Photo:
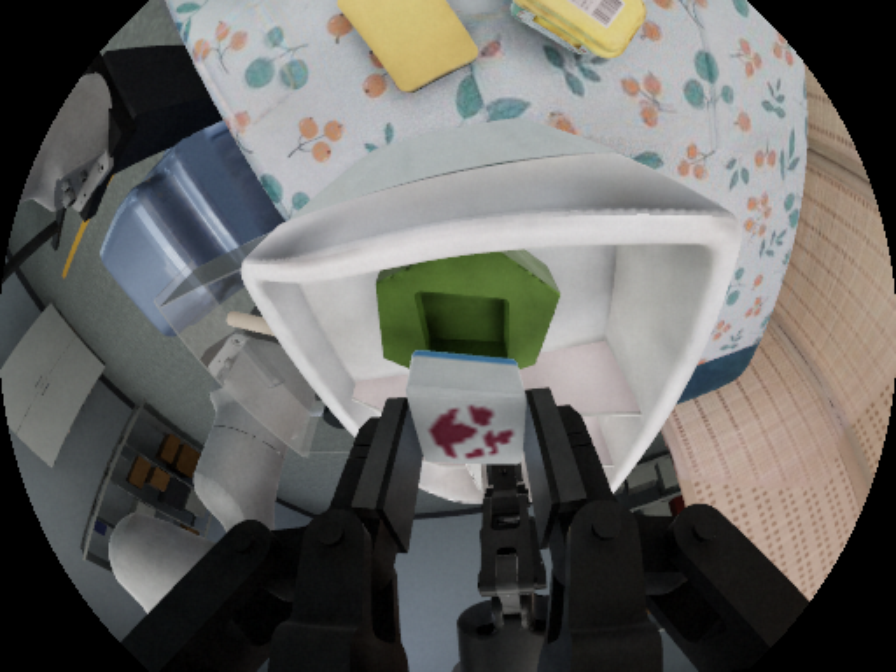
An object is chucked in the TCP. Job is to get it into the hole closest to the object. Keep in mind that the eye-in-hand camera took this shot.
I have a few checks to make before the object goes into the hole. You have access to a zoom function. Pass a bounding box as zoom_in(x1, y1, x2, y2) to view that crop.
zoom_in(350, 310, 570, 530)
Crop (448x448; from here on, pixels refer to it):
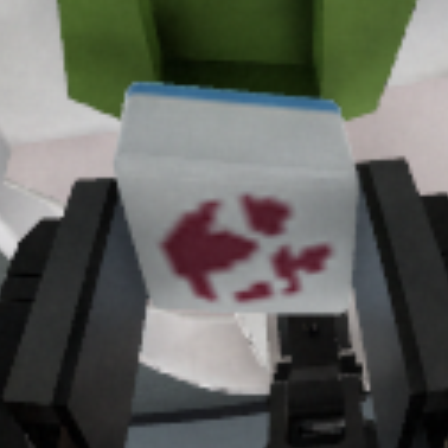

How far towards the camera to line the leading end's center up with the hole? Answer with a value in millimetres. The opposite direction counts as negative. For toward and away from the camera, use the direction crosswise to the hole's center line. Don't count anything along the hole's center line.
3.2

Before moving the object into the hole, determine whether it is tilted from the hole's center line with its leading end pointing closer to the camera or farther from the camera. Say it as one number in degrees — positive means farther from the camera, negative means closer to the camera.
12

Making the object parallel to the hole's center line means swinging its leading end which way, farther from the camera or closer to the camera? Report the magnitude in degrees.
Closer, 12°
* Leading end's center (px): (241, 162)
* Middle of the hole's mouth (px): (235, 40)
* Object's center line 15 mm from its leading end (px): (245, 232)
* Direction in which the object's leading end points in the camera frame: [0.02, -0.52, 0.86]
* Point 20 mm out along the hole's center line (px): (240, 124)
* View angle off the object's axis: 41°
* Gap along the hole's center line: 25.2 mm
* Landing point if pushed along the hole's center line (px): (235, 53)
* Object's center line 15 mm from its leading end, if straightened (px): (245, 245)
